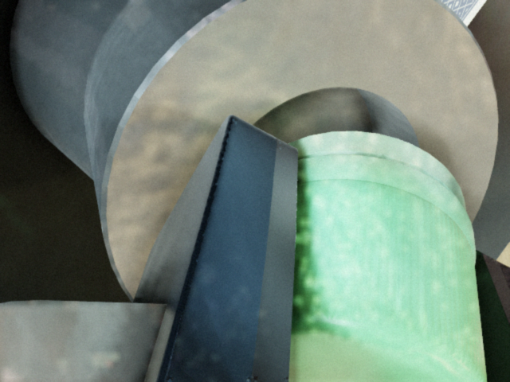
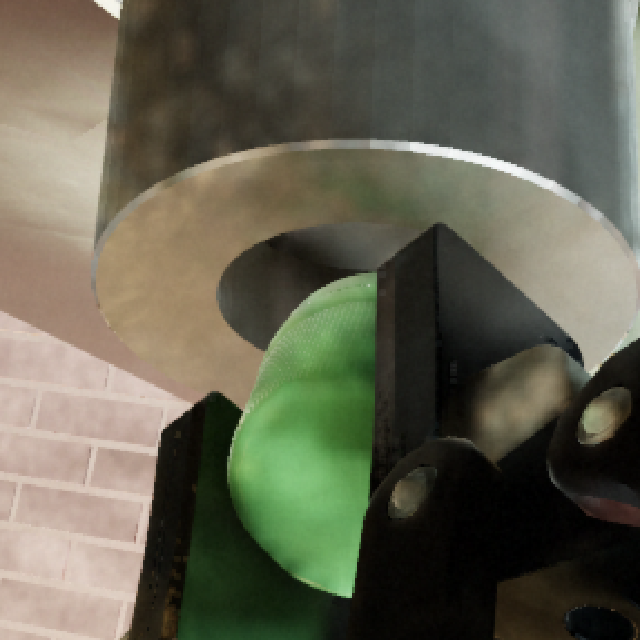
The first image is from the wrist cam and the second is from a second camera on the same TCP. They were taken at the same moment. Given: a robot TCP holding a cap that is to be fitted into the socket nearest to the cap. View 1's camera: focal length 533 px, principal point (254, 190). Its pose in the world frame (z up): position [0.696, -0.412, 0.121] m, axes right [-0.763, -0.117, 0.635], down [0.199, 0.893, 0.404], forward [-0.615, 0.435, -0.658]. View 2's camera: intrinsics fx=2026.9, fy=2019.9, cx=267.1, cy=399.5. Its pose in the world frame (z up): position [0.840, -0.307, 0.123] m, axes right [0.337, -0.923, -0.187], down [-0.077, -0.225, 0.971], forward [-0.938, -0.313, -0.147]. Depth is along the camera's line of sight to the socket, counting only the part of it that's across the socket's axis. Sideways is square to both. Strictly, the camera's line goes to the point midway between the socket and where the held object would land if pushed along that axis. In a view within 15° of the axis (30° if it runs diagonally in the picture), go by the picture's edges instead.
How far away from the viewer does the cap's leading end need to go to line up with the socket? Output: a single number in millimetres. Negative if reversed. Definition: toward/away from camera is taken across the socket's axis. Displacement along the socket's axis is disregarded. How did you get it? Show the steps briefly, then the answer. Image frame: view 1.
View 1: leading end at (351, 213), socket at (322, 199)
View 2: leading end at (391, 381), socket at (363, 303)
Let g be the gap along the axis, d the offset away from view 1's camera, and s the offset to the right in view 1
s ≈ 1.4 mm
In view 1 it looks 3.5 mm out along the axis: 0.63 g + 0.78 d - 0.01 s = 3.5
In view 2 it looks 3.2 mm across the axis (right is positive): -0.91 d + 0.41 s = 3.2
Solving: g = 9.2 mm, d = -2.9 mm
=> 2.9
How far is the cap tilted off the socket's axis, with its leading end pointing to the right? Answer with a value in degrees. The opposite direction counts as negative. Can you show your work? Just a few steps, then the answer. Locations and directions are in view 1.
Leading end at (351, 213)
20 mm back along its center line: (337, 373)
If it were straight, that would be at (462, 325)
The difference has a component of 125.2 px to the left
At about 11.23 px/mm, that's 125.2 / 11.23 = 11.1 mm
Its tail end leans asin(11.1 / 20) = 34° that way, so its leading end points to the right
=> 34
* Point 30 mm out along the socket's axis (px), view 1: (469, 356)
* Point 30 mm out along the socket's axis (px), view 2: (353, 566)
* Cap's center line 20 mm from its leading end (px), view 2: (360, 479)
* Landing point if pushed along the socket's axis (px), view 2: (394, 305)
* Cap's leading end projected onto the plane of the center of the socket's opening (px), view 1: (318, 179)
